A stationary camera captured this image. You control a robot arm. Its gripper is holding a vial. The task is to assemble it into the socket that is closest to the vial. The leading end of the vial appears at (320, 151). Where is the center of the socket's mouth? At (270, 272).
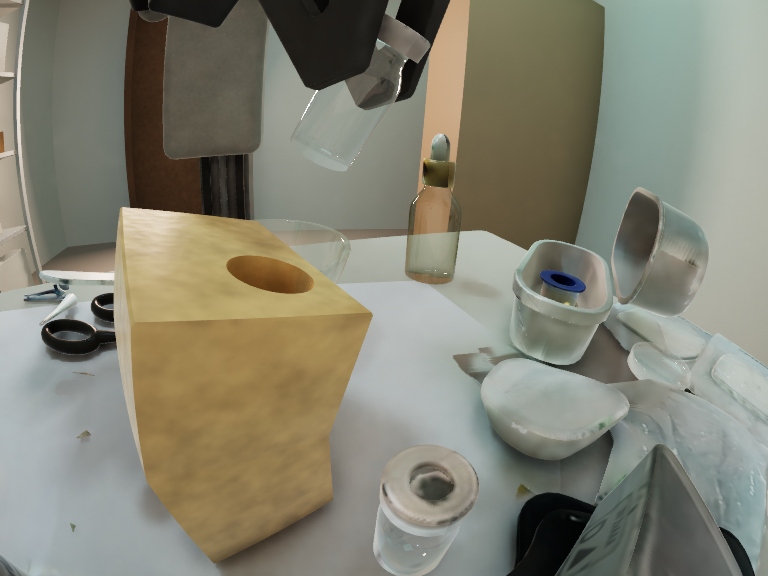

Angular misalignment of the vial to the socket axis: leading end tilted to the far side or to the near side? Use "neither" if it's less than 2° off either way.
far side

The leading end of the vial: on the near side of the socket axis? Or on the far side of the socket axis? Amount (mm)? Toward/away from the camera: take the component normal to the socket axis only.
5.9 mm to the far side

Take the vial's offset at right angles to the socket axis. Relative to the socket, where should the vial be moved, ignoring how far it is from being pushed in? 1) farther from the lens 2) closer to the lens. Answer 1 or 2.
2

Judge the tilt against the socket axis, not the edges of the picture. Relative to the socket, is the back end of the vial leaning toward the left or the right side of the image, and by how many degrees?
Toward the right side, 10.7 degrees

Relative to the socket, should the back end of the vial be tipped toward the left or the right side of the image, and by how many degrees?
Toward the left side, 10.7 degrees

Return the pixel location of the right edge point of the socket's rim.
(314, 283)

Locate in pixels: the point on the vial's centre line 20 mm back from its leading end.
(366, 79)

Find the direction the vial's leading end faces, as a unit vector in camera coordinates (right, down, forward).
[-0.54, 0.64, 0.55]

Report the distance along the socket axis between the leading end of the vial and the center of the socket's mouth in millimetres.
30.0 mm

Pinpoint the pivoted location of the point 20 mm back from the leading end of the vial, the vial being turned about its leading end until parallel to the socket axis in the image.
(348, 73)

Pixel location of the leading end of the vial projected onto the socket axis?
(306, 146)

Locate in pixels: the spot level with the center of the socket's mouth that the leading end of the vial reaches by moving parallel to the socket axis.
(286, 268)
